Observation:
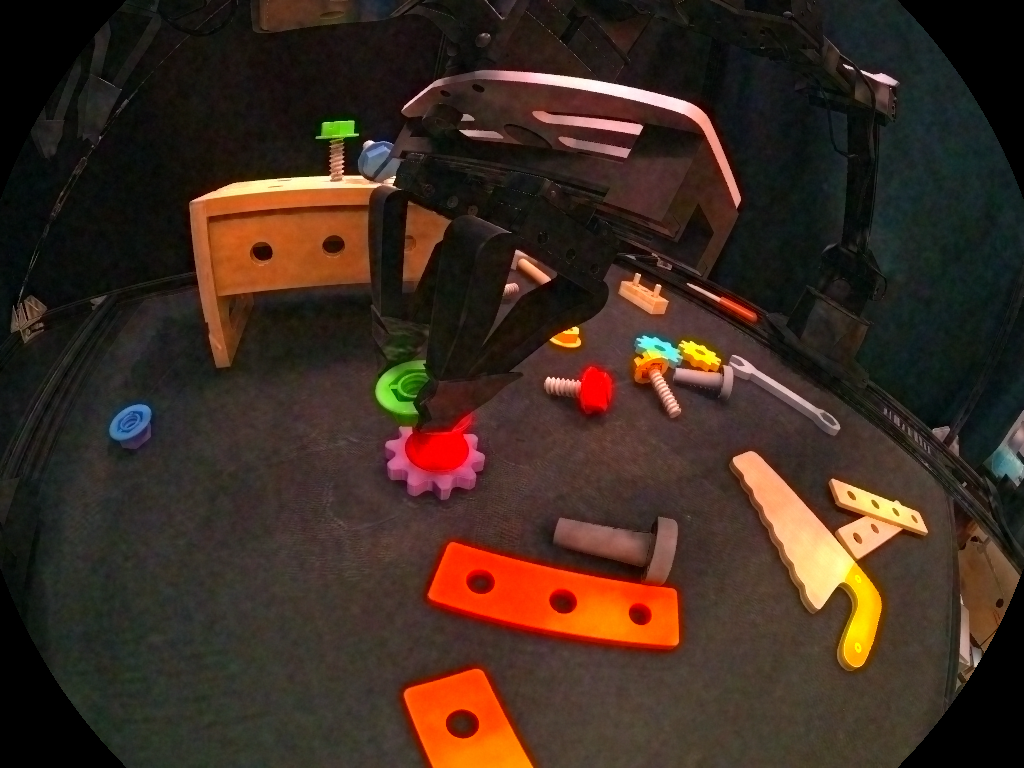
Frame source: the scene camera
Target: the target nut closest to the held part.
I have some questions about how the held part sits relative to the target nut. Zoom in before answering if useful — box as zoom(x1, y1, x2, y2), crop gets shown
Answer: zoom(310, 340, 510, 540)
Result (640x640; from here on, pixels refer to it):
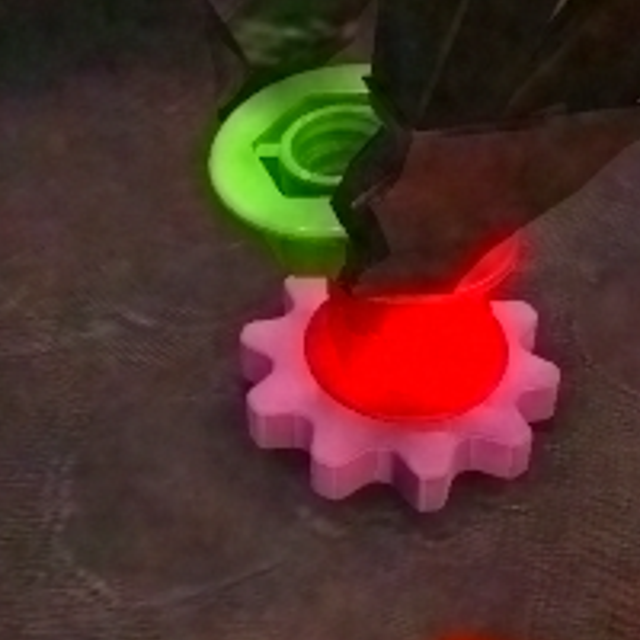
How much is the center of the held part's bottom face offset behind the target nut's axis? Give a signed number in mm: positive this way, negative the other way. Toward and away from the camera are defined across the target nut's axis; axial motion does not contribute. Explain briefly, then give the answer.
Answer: Leading end at (351, 214), target nut at (412, 224)
Gap along the axis ≈ 16.8 mm
Pushed straight on, it lands at (348, 307)
Its miss has a component of 87.0 px toward the viewer
Scale that way ≈ 4.36 px/mm
Offset = 87.0 / 4.36 = 20.0 mm
So: -20.0
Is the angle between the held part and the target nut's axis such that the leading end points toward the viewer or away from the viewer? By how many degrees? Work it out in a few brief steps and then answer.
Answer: If it were straight, the held part would be seen about 52° from end-on
It's seen about 48° from end-on
Its back end leans 52 - 48 = 4° toward the viewer, so its leading end points away from the viewer
So: away, 4°
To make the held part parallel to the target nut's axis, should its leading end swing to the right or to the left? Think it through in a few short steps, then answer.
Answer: Leading end at (351, 214)
10 mm back along its center line: (342, 157)
If it were straight, that would be at (354, 153)
The difference has a component of 10.7 px to the left
At about 7.72 px/mm, that's 10.7 / 7.72 = 1.4 mm
Its back end leans asin(1.4 / 10) = 8° that way, so its leading end points to the right
So: left
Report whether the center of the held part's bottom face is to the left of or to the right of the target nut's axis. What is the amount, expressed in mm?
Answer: left, 8.9 mm
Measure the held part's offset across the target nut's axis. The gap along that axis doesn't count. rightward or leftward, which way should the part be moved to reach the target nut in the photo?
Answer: rightward
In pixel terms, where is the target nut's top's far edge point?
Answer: (414, 158)
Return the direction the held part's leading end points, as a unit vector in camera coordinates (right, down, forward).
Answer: [-0.05, 0.78, 0.63]
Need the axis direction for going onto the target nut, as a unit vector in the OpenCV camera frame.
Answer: [-0.17, 0.82, 0.54]
